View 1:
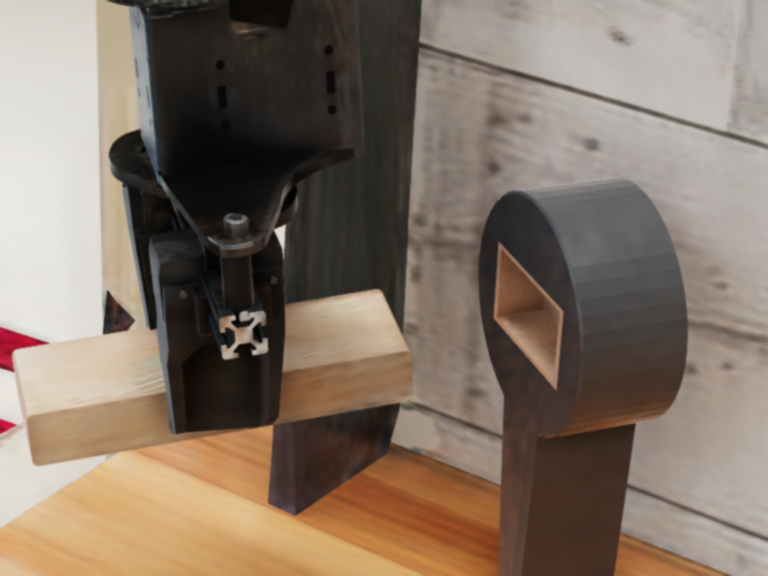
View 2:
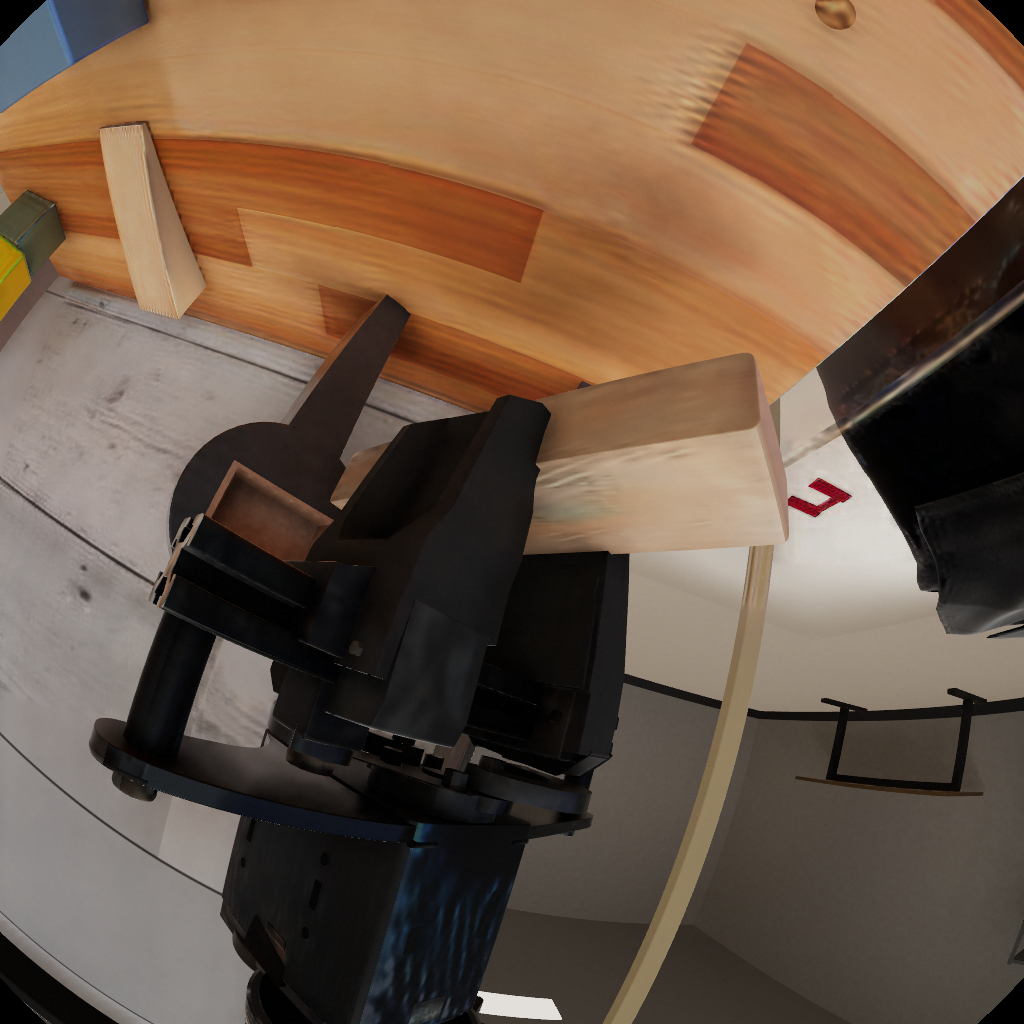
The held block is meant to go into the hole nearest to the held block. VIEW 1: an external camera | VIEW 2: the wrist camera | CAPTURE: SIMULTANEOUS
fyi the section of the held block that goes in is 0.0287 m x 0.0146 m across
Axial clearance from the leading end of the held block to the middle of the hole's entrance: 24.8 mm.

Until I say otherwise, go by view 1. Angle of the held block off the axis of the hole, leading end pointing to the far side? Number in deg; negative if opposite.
-9

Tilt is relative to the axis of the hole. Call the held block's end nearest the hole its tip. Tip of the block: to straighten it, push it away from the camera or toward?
Away

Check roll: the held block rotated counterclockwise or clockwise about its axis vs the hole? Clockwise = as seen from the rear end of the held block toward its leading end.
clockwise

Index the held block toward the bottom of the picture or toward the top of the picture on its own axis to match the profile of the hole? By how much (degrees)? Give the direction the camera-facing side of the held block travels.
2° up

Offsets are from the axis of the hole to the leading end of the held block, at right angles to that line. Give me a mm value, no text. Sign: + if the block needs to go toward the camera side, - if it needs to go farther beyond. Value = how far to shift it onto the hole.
22.4

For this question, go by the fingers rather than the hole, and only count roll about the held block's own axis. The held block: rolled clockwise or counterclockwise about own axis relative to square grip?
clockwise

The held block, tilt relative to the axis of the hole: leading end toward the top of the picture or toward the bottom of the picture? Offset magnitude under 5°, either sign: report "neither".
neither

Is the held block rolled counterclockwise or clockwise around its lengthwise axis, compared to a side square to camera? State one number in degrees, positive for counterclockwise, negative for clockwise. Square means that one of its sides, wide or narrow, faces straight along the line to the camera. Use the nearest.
-34
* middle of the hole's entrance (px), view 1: (527, 314)
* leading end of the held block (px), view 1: (398, 343)
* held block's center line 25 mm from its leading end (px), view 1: (296, 361)
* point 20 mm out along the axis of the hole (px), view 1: (448, 326)
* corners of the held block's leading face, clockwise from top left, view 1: (382, 287), (412, 349), (414, 400), (384, 337)
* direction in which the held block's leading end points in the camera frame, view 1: [0.97, -0.17, 0.19]
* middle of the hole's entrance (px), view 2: (271, 525)
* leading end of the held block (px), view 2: (381, 509)
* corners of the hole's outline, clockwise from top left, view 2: (238, 466), (333, 523), (307, 582), (206, 527)
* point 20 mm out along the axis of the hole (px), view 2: (292, 522)
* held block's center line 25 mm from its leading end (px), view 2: (451, 498)
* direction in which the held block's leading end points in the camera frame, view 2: [-0.79, 0.09, 0.61]
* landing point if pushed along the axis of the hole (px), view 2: (343, 514)
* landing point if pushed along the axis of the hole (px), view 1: (492, 328)

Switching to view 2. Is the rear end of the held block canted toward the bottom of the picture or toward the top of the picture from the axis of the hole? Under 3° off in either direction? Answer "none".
none
